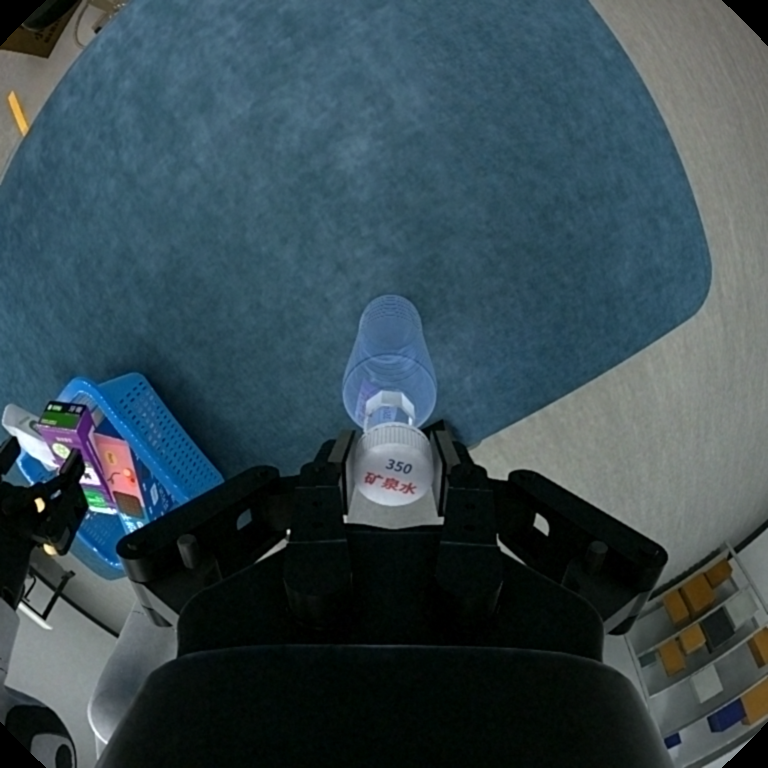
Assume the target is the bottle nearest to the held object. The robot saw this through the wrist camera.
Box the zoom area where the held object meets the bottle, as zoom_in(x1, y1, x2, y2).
zoom_in(320, 350, 480, 510)
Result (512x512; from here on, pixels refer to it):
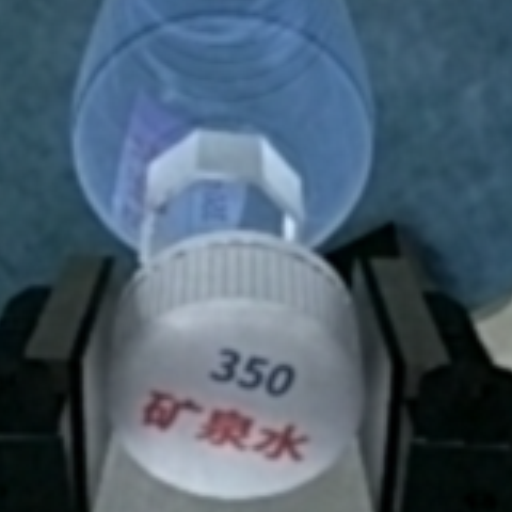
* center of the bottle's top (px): (220, 241)
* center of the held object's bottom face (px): (236, 332)
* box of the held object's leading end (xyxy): [115, 229, 356, 423]
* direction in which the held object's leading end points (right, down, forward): [0.03, -0.42, 0.91]
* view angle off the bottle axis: 34.3 deg
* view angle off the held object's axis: 36.1 deg
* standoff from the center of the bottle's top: 29.8 mm
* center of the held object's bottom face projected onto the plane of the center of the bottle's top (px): (235, 214)

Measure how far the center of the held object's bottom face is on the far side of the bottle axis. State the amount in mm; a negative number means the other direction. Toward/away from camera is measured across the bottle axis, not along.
-5.2

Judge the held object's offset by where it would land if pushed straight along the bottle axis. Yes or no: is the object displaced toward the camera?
Yes

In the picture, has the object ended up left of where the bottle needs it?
No

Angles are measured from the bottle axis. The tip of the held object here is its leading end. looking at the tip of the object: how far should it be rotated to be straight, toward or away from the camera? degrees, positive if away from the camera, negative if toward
-2.8°

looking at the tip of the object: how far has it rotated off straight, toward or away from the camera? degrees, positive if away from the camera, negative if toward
+2.8°
